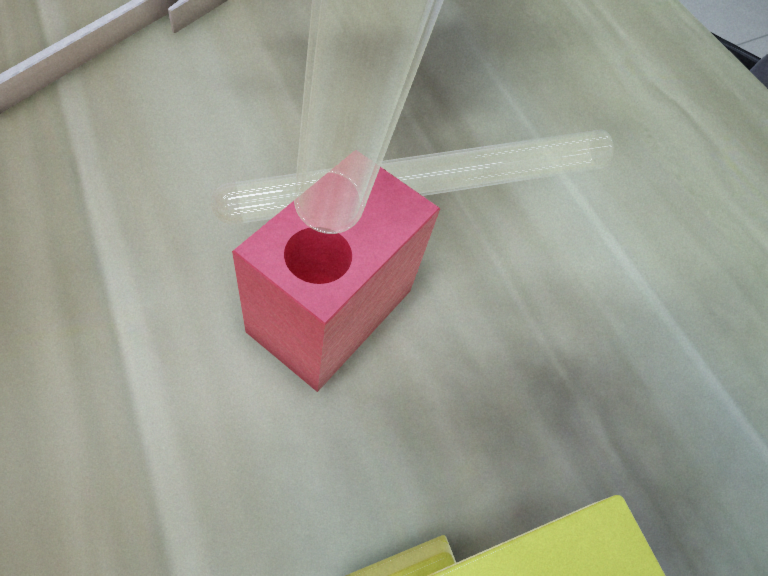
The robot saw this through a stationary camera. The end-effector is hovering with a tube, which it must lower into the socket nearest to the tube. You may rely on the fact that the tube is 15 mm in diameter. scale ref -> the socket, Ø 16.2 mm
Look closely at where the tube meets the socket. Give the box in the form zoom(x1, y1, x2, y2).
zoom(60, 40, 490, 470)
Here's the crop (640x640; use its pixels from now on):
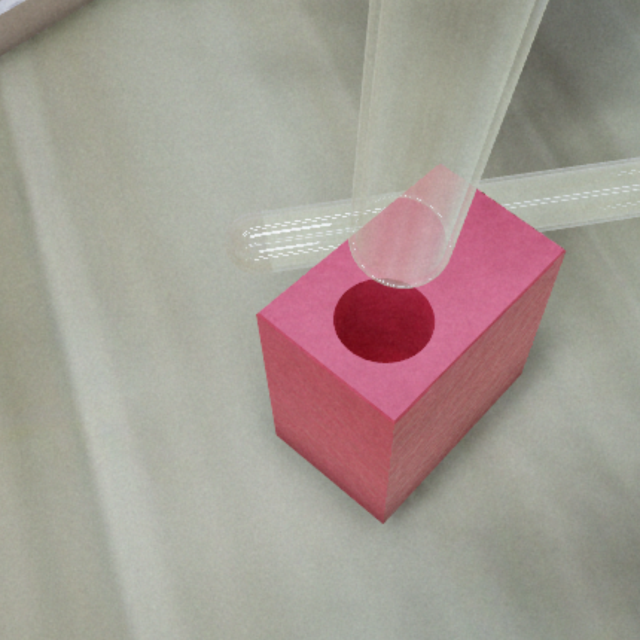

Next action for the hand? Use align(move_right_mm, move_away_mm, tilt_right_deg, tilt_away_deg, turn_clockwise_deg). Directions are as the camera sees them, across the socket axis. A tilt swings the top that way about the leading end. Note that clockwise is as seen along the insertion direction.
align(-1.5, -1.9, -3, 16, 0)

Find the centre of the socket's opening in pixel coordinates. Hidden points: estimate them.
(384, 319)

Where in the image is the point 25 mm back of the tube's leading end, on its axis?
(420, 155)

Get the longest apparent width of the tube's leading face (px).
105

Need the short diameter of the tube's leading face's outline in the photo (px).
96

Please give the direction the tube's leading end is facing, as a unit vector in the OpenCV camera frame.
[-0.18, 0.24, 0.95]

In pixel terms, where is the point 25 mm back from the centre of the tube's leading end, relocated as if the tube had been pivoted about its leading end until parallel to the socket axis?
(412, 107)

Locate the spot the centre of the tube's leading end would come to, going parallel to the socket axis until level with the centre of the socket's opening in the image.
(394, 310)
